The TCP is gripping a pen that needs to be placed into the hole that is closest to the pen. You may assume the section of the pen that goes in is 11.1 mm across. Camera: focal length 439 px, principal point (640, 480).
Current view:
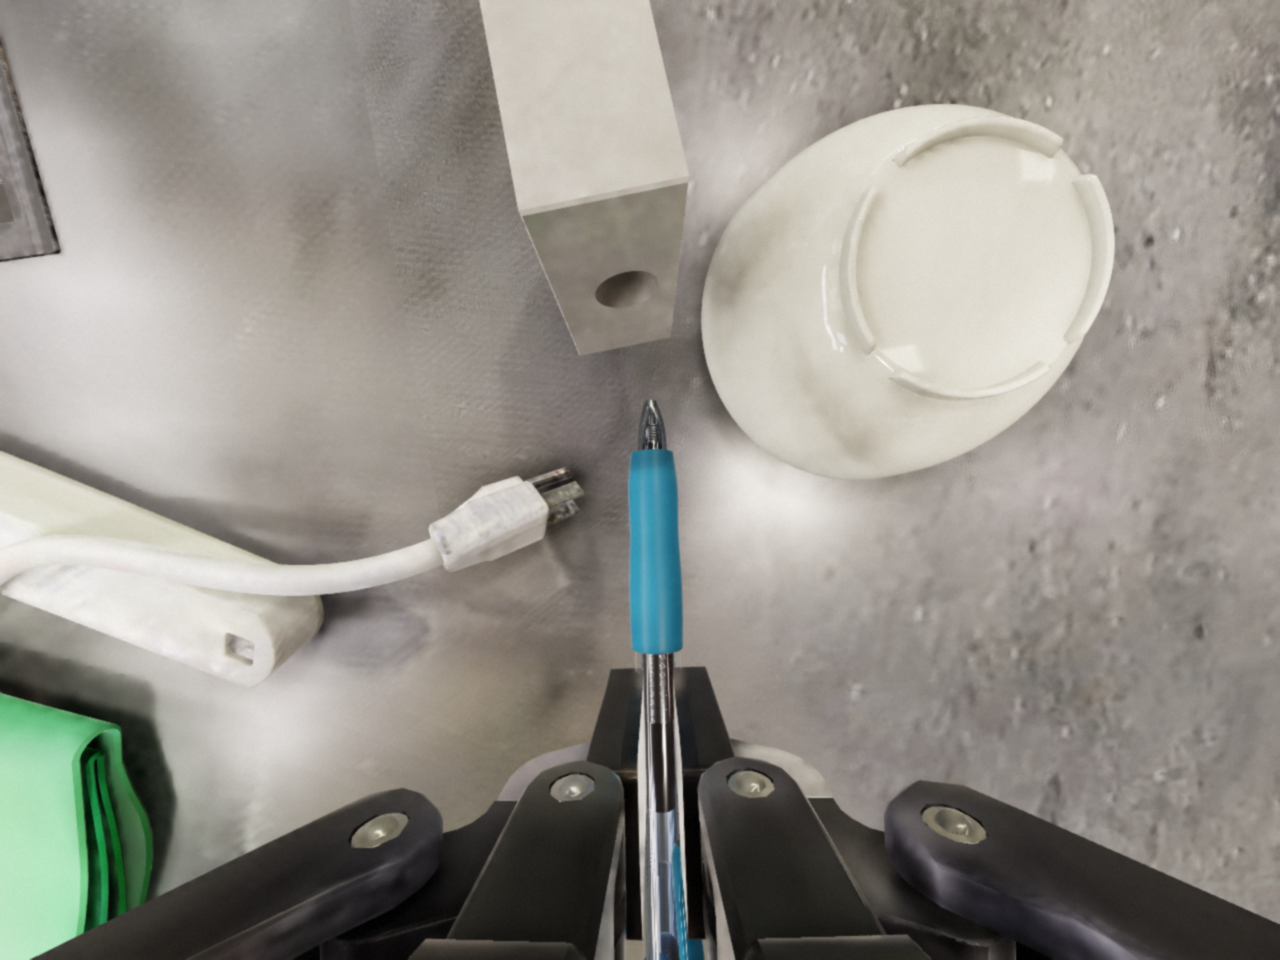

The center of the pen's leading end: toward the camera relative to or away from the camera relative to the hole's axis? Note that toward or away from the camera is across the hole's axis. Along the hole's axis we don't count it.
Away
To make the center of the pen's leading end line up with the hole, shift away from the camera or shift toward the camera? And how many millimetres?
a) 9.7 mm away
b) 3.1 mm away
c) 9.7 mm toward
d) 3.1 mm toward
d
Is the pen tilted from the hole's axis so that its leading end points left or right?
Right
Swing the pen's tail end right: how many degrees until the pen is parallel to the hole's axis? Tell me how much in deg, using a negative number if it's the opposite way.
10
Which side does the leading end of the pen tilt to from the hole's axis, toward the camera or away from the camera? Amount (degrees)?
4 degrees away
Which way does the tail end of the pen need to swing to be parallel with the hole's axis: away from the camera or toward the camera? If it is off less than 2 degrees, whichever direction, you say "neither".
Away
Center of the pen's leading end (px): (650, 401)
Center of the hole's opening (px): (627, 290)
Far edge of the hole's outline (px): (630, 306)
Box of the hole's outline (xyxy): [595, 270, 659, 307]
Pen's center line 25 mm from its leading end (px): (653, 510)
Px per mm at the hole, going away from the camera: 2.3
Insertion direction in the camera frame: [-0.20, -0.98, 0.10]
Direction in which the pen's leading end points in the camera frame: [-0.03, -0.99, 0.16]
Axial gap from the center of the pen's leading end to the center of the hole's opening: 25.7 mm
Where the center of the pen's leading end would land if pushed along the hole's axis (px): (628, 297)
